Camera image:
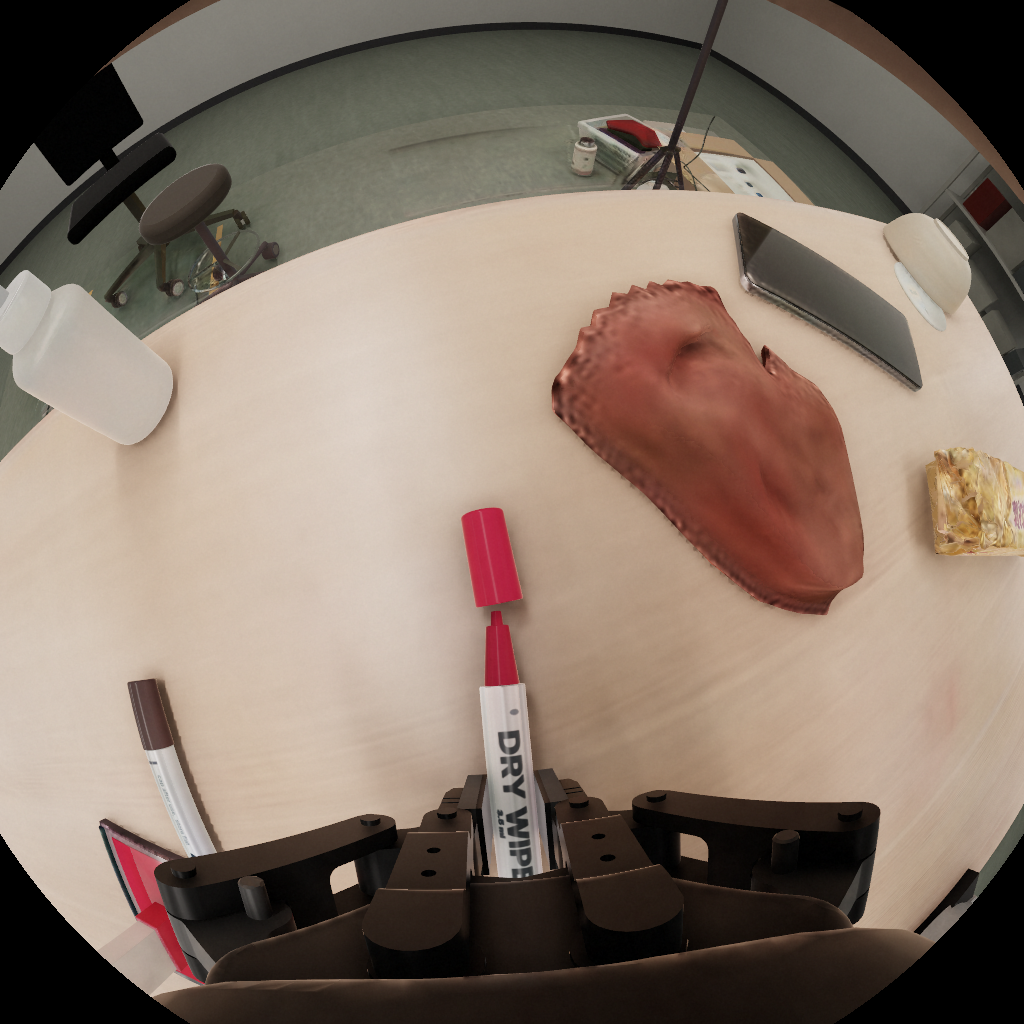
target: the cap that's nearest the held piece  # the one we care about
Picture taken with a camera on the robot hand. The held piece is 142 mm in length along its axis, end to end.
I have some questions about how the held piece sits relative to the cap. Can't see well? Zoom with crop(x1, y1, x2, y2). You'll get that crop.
crop(420, 570, 560, 710)
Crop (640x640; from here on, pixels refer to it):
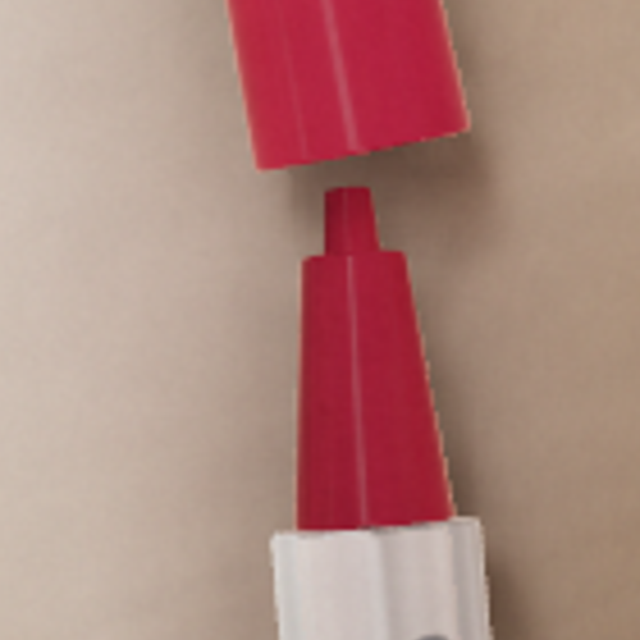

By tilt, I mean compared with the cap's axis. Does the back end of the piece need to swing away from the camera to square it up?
Yes

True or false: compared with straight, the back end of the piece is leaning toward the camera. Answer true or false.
true

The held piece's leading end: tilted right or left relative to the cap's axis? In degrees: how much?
7° right

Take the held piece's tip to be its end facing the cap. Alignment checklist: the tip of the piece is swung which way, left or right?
right

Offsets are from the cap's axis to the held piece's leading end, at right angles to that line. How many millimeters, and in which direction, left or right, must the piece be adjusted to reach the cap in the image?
2 mm, right

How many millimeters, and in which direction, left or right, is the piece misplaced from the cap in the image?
2 mm, left

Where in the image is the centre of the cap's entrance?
(363, 151)

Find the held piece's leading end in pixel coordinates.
(347, 189)

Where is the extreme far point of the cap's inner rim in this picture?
(362, 150)

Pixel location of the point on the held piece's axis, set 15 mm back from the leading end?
(363, 386)

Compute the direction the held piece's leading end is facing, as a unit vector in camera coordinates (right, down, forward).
[-0.09, -0.93, 0.37]

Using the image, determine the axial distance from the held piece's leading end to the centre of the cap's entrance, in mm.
3

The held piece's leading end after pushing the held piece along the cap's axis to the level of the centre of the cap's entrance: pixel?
(340, 156)
